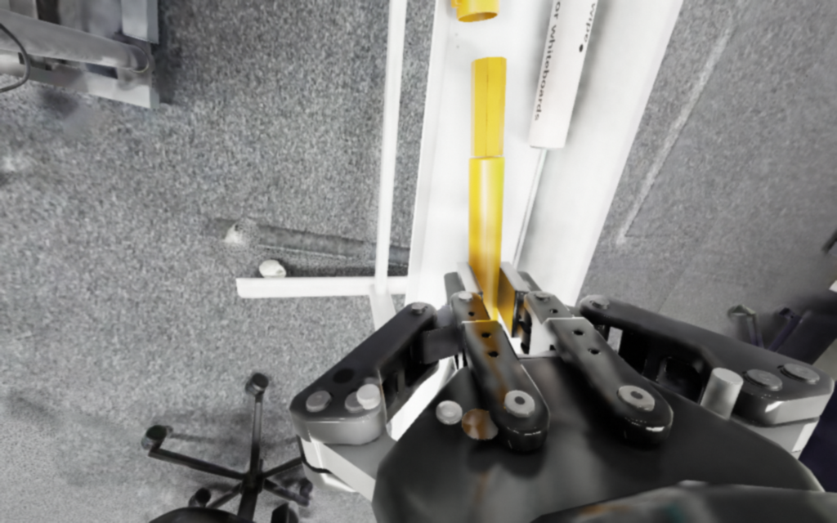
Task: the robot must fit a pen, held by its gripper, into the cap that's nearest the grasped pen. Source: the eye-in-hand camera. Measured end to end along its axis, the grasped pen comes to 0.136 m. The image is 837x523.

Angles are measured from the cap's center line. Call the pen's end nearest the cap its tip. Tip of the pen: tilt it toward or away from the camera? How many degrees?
Toward, 6°
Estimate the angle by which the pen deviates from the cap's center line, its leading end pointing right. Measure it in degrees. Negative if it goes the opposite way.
1
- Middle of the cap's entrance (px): (477, 17)
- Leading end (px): (488, 60)
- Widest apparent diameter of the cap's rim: 40 px
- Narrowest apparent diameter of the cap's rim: 8 px
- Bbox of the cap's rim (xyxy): [458, 12, 497, 21]
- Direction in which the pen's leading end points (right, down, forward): [-0.05, -0.93, -0.36]
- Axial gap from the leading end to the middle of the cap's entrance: 14.7 mm
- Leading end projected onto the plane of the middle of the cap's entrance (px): (489, 14)
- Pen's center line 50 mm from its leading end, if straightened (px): (486, 186)
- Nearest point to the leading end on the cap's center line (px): (477, 62)
